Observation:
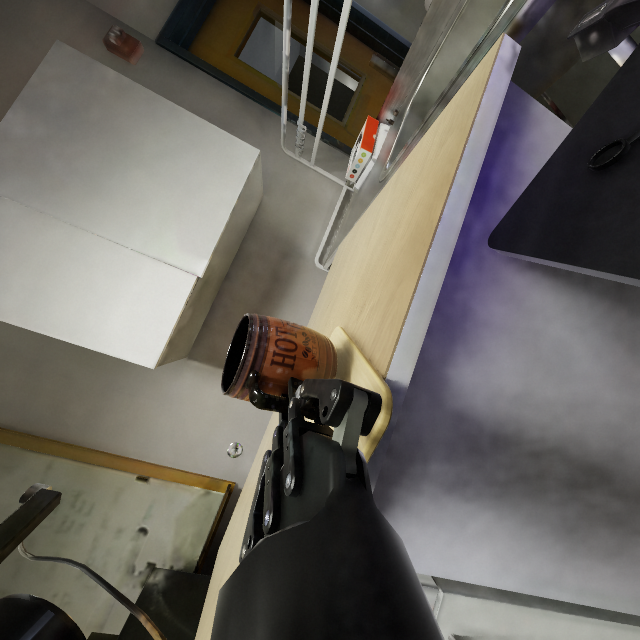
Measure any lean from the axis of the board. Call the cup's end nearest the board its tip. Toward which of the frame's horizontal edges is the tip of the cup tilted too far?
Toward the top edge
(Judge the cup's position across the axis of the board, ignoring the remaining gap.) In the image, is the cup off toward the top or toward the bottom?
Top
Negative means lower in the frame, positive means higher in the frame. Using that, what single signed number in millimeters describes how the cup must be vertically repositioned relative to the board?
-23.5 mm
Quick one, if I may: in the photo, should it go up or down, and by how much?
Down, 23.5 mm
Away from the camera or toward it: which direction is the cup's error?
Toward the camera.
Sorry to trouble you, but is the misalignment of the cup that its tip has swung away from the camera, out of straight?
Yes
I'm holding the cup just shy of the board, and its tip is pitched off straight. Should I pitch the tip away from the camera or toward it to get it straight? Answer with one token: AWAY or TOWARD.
TOWARD
